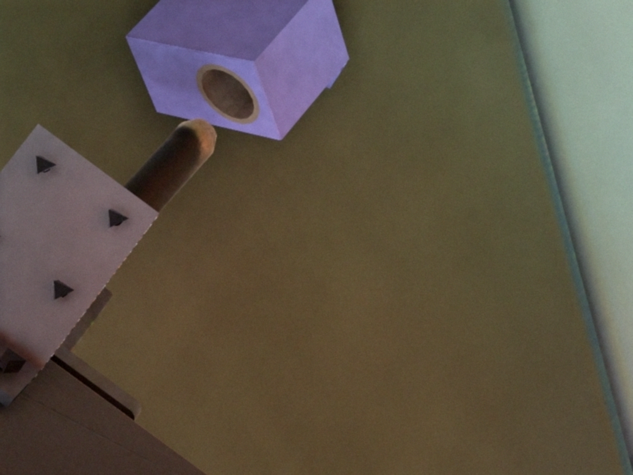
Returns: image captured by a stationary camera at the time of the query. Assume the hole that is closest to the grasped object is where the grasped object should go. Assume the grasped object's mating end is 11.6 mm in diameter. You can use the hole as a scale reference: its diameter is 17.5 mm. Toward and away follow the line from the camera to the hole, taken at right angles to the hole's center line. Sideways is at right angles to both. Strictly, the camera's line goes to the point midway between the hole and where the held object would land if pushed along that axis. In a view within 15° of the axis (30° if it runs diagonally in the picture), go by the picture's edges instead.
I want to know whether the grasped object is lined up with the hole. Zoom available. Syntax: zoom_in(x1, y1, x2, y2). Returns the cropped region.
zoom_in(140, 10, 330, 200)
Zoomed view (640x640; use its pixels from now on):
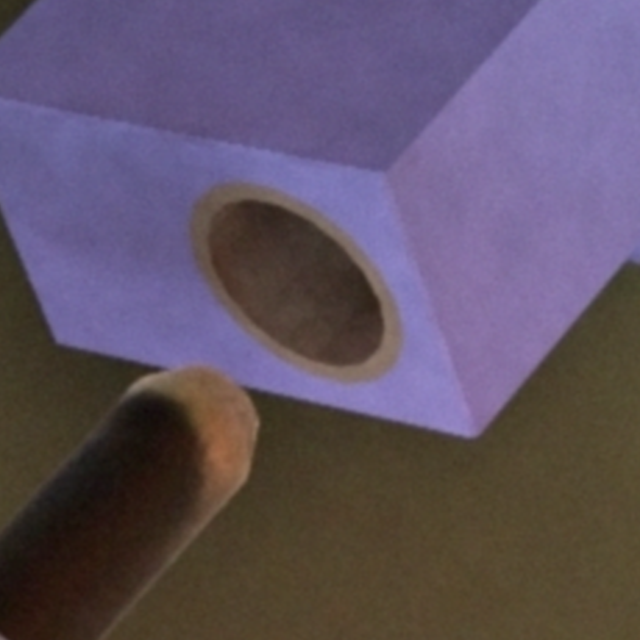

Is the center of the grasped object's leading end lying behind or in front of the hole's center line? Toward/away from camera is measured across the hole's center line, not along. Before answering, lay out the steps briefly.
Leading end at (218, 401), hole at (295, 284)
Gap along the axis ≈ 16.7 mm
Pushed straight in, it lands at (334, 270)
Its miss has a component of 35.9 px toward the viewer
Scale that way ≈ 6.79 px/mm
Offset = 35.9 / 6.79 = 5.3 mm
=> In front

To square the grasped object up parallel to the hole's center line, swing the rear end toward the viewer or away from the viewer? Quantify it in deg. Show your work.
Leading end at (218, 401)
20 mm back along its center line: (70, 562)
If it were straight, that would be at (72, 565)
The difference has a component of 1.0 px toward the viewer
At about 6.34 px/mm, that's 1.0 / 6.34 = 0.2 mm
Its rear end leans asin(0.2 / 20) = 1° that way, so its leading end points away from the viewer
=> 1° away
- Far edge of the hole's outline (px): (257, 327)
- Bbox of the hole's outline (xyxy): [207, 200, 384, 366]
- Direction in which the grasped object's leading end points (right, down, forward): [0.53, -0.66, 0.53]
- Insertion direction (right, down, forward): [0.52, -0.67, 0.52]
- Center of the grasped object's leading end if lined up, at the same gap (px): (180, 413)
